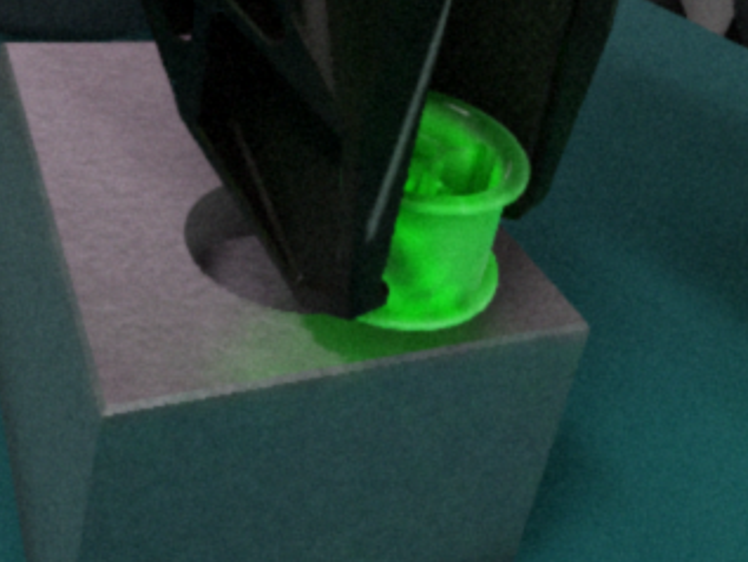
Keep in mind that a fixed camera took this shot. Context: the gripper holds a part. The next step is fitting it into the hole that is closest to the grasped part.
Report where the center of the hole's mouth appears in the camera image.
(296, 238)
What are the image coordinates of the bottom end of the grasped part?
(389, 254)
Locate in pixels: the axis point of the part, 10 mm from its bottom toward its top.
(413, 162)
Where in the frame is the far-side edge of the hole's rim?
(314, 181)
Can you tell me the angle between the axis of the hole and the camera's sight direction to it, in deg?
56 degrees
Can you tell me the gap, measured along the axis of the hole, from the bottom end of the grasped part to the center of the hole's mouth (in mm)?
3 mm
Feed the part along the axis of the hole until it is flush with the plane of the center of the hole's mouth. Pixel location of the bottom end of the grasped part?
(382, 285)
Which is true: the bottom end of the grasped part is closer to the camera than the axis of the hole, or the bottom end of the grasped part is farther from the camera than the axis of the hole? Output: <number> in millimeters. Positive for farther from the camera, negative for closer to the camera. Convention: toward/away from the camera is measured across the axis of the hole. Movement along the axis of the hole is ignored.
-4
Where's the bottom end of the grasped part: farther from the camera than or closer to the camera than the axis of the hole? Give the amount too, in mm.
Closer, 4 mm
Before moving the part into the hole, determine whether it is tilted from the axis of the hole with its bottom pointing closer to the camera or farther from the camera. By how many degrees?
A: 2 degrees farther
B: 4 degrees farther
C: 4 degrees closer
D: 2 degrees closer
A
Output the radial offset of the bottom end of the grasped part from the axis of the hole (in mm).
10 mm
